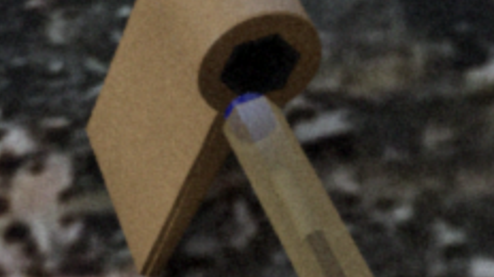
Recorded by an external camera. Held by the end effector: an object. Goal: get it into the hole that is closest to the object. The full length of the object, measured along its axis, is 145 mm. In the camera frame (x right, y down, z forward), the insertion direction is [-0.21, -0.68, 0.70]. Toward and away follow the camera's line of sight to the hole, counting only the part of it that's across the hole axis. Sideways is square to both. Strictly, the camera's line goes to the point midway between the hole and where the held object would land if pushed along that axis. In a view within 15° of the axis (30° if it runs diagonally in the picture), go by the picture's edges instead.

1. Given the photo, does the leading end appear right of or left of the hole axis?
left

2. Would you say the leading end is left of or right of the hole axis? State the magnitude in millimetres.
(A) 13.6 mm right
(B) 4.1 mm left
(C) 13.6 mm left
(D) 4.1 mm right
B

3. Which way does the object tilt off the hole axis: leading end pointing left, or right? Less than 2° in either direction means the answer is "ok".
ok

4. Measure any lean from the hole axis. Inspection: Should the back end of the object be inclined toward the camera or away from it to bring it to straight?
The back end should be inclined 8° toward the camera.

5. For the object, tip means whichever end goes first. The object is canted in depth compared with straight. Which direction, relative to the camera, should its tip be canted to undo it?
Away from the camera

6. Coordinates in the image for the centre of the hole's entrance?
(259, 67)

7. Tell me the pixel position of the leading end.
(244, 106)

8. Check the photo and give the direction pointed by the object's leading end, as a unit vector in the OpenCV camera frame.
[-0.28, -0.75, 0.60]

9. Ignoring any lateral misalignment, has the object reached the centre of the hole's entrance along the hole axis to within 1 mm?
no

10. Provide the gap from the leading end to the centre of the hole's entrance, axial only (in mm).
6.8

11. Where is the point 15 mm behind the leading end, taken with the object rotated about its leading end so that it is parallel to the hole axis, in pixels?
(284, 185)

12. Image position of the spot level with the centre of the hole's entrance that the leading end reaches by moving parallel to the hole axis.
(228, 74)
